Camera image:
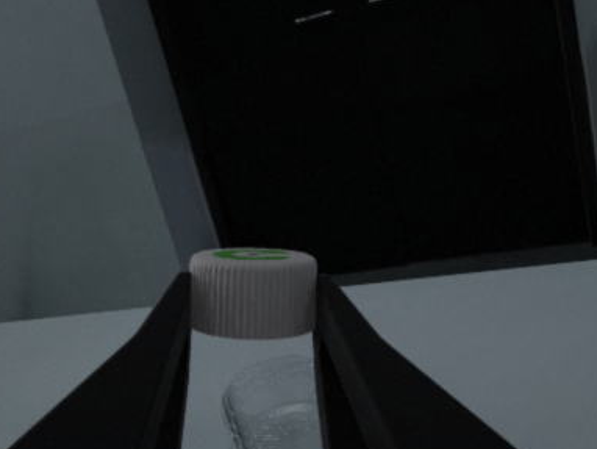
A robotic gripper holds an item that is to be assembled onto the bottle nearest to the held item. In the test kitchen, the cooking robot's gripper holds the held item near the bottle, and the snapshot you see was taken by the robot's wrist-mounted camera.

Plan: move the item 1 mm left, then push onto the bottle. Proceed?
Not yet. That move goes the wrong way. Tilt the item's upper end 17° left and 11° to the near side, pivoting on its bottom. Move the item 1 mm right. Then slide it straight on.
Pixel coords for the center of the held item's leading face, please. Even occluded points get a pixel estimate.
(252, 323)
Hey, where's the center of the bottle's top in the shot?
(274, 384)
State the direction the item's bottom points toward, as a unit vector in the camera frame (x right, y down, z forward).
[-0.02, 1.00, 0.03]
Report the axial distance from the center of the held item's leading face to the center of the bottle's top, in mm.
18 mm
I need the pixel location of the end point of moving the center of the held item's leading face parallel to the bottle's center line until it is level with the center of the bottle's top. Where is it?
(270, 384)
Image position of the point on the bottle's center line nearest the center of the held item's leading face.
(256, 322)
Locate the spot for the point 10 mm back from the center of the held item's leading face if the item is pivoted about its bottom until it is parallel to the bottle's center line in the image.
(241, 286)
